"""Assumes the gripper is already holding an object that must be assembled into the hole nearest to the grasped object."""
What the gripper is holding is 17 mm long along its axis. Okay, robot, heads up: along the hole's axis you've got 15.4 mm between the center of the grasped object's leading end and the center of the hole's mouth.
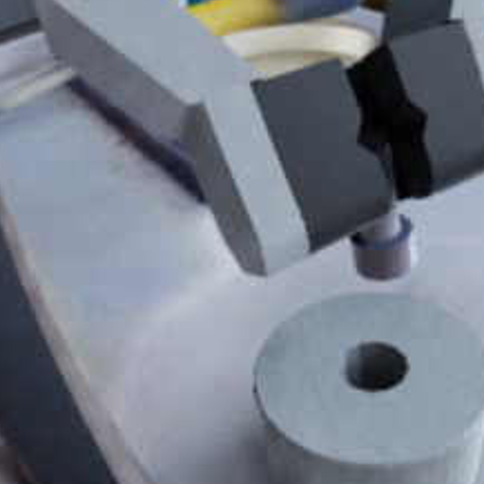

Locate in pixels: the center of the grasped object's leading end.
(385, 261)
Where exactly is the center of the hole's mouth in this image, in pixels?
(373, 365)
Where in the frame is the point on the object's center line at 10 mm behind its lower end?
(375, 194)
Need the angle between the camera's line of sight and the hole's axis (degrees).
45
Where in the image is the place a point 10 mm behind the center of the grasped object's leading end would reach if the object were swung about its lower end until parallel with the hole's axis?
(388, 192)
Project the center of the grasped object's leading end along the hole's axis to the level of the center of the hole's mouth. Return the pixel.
(382, 348)
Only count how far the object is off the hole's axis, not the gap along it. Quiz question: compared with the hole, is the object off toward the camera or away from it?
Away from it
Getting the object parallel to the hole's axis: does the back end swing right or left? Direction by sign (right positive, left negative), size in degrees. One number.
9
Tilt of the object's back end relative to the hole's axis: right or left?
left
